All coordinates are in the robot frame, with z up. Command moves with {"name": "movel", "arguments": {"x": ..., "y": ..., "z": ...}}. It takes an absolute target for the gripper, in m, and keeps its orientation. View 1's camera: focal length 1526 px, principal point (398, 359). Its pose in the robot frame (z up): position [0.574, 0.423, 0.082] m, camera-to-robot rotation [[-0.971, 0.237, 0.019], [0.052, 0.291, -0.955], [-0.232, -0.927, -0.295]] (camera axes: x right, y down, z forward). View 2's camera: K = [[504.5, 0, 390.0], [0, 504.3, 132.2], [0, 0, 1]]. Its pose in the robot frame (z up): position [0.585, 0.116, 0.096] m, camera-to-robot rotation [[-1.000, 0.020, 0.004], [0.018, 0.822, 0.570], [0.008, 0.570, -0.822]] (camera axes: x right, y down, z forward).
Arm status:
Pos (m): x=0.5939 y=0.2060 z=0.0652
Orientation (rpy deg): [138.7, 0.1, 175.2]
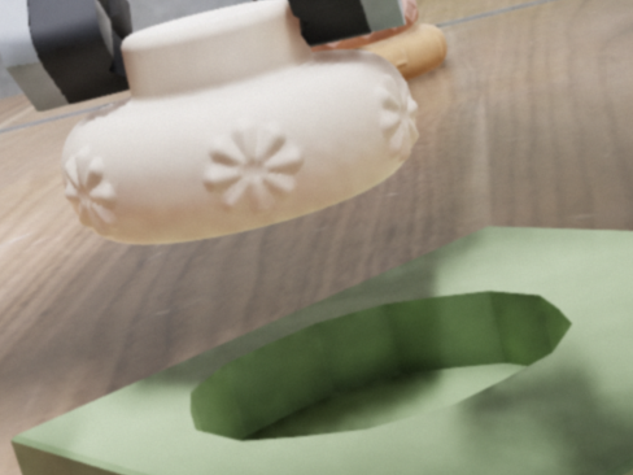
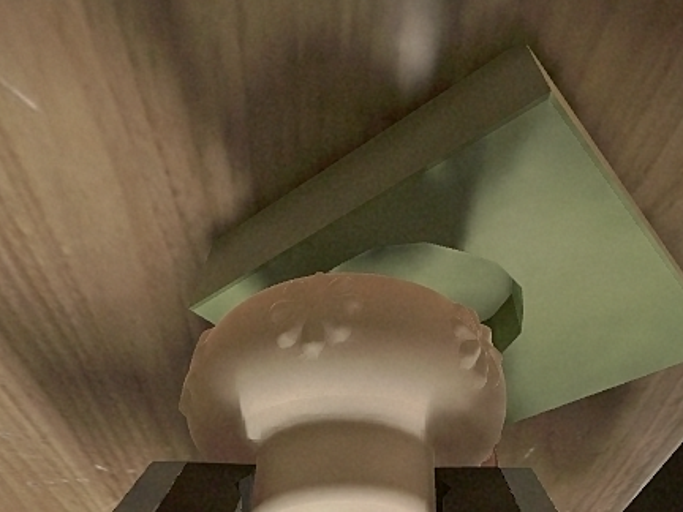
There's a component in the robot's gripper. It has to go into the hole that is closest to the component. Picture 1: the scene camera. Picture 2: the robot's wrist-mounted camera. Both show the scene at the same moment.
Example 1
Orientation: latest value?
[138.7, 0.1, 175.2]
